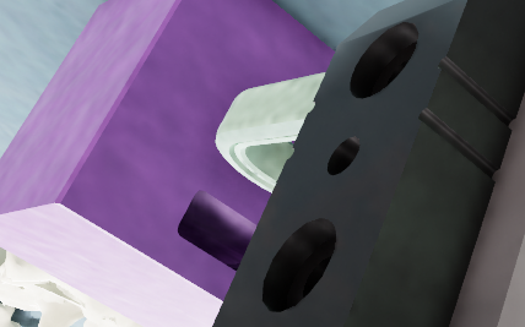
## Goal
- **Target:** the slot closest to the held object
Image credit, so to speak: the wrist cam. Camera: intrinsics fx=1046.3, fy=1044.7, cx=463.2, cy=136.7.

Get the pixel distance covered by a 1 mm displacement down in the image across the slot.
6.9

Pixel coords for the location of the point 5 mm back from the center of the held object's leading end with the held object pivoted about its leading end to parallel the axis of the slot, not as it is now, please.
[279, 153]

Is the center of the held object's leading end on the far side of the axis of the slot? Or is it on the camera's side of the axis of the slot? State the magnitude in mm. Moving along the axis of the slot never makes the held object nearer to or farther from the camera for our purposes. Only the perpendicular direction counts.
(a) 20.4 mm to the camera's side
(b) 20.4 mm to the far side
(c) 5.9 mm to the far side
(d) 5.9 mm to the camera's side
d

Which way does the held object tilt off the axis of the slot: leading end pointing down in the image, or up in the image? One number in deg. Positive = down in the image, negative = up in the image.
-4

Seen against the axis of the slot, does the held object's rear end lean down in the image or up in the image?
down

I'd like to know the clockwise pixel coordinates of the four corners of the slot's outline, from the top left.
[198, 186], [311, 261], [290, 305], [174, 232]

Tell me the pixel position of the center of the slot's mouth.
[246, 247]

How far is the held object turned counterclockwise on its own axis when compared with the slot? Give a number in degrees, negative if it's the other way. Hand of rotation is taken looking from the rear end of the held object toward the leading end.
1

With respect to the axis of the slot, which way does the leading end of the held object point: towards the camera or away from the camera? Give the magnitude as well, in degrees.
away, 2°

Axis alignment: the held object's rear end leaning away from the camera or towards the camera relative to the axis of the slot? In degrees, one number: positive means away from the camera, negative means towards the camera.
-2

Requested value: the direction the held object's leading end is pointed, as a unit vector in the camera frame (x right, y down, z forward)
[-0.66, 0.06, 0.75]

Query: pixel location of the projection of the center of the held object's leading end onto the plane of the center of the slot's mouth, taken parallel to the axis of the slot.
[197, 171]

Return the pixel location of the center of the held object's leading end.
[258, 157]

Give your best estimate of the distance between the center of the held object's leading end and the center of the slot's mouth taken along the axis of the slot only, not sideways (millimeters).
16.3 mm

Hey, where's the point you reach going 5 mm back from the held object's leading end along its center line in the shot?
[278, 156]
